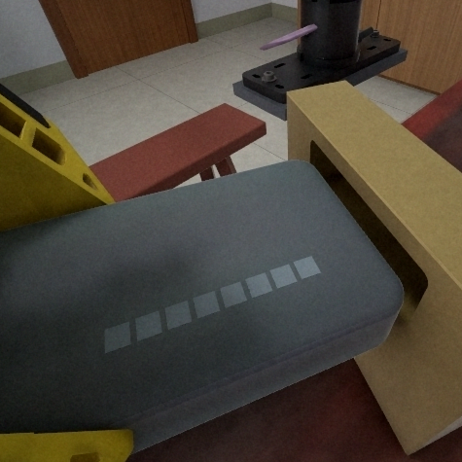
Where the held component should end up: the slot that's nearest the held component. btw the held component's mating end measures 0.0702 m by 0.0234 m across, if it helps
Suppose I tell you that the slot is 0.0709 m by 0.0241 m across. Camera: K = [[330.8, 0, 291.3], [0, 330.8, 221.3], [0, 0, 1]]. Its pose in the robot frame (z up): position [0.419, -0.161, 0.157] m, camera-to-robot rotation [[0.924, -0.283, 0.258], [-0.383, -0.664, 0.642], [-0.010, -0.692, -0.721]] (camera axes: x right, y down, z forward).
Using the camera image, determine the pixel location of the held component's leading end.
(348, 234)

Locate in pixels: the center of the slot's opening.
(353, 219)

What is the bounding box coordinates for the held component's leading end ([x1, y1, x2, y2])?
[309, 158, 411, 327]

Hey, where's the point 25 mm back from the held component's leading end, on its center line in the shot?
(280, 256)

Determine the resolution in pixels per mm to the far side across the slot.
1.3

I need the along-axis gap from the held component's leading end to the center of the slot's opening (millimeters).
2.4

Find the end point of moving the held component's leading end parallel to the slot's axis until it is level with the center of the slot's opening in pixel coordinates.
(354, 232)

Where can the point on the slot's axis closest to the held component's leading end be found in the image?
(346, 221)

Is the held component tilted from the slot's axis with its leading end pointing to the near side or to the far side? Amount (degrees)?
0°

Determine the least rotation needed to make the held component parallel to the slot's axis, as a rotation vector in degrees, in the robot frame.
[0, 0, 0]

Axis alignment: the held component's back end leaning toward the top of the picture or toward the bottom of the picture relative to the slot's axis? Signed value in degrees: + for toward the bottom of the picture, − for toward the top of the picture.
0

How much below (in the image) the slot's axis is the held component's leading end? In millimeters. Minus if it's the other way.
4.3

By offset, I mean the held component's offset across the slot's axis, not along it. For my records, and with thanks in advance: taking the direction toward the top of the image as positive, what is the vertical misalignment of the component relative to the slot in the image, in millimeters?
-4.3 mm

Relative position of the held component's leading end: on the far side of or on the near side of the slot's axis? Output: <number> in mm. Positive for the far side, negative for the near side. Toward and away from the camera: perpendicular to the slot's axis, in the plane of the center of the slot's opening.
2.5

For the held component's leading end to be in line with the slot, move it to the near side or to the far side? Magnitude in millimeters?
2.5 mm to the near side

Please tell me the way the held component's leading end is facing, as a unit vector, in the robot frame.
[1.00, 0.00, -0.01]
